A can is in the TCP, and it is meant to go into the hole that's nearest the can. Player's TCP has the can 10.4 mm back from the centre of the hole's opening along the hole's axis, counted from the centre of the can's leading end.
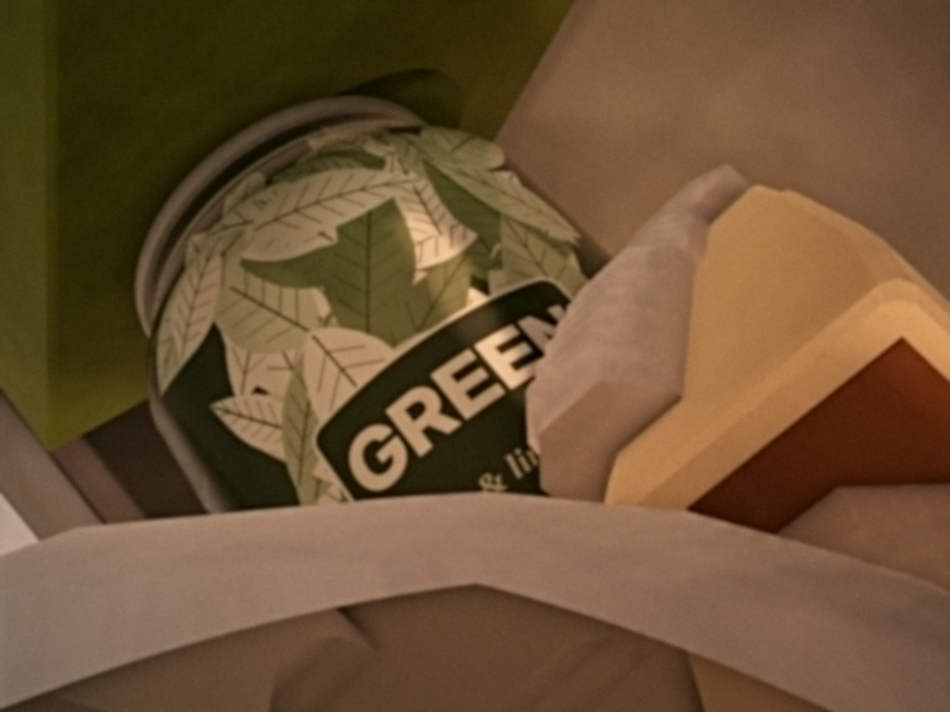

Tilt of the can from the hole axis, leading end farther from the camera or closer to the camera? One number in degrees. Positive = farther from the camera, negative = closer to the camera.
19

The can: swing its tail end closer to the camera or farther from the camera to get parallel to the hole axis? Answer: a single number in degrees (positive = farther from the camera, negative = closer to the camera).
19

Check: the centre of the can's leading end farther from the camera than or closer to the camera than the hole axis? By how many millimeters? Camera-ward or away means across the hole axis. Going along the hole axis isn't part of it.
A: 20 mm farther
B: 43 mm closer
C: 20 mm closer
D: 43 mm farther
C

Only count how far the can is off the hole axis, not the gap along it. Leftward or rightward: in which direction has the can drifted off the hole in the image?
Leftward

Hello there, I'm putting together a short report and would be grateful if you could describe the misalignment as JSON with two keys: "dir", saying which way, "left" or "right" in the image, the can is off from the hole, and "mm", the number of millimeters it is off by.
{"dir": "left", "mm": 5}
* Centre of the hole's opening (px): (310,212)
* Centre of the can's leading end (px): (299,242)
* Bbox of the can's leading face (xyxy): [132, 93, 442, 367]
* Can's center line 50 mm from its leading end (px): (480,472)
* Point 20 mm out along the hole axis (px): (377,297)
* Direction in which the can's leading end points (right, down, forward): [-0.57, -0.68, 0.47]
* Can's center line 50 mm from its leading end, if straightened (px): (496,491)
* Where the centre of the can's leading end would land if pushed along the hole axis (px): (260,193)
